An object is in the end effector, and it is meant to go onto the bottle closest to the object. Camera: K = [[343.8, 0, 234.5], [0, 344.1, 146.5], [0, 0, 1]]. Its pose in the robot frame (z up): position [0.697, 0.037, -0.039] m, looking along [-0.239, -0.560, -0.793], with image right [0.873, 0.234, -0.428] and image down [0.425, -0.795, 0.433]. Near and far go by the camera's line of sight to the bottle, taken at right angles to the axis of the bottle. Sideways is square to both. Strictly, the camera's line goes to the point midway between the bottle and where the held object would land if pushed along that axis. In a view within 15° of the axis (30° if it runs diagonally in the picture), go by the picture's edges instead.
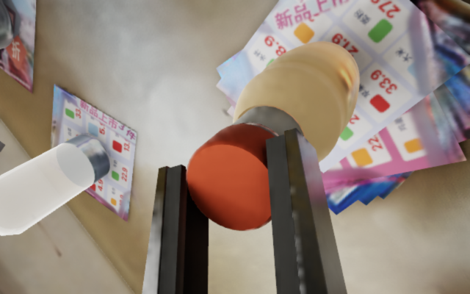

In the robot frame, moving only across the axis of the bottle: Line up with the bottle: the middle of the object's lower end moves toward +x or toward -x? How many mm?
+x, 0.5 mm
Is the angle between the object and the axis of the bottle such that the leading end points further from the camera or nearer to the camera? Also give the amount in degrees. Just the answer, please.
further, 6.4 degrees
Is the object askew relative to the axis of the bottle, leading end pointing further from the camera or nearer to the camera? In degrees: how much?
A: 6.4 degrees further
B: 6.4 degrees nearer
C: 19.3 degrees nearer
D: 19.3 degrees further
A
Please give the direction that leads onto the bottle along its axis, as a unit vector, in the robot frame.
[0.00, 0.00, -1.00]
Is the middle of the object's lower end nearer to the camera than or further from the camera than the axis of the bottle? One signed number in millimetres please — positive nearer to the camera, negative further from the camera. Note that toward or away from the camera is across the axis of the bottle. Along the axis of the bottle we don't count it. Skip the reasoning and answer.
-2.2
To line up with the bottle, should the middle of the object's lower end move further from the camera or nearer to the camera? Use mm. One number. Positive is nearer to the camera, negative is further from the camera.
2.2
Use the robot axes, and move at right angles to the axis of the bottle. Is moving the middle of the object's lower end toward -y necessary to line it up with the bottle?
no
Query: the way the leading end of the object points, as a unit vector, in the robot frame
[-0.04, -0.10, -0.99]
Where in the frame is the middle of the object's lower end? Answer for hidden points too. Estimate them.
(247, 167)
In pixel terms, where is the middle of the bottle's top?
(255, 157)
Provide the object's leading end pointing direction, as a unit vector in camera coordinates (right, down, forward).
[0.36, -0.37, 0.86]
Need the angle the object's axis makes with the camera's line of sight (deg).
32.3 degrees
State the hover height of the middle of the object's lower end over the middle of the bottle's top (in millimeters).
6.4 mm
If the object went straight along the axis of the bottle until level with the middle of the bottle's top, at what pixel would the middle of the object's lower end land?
(252, 160)
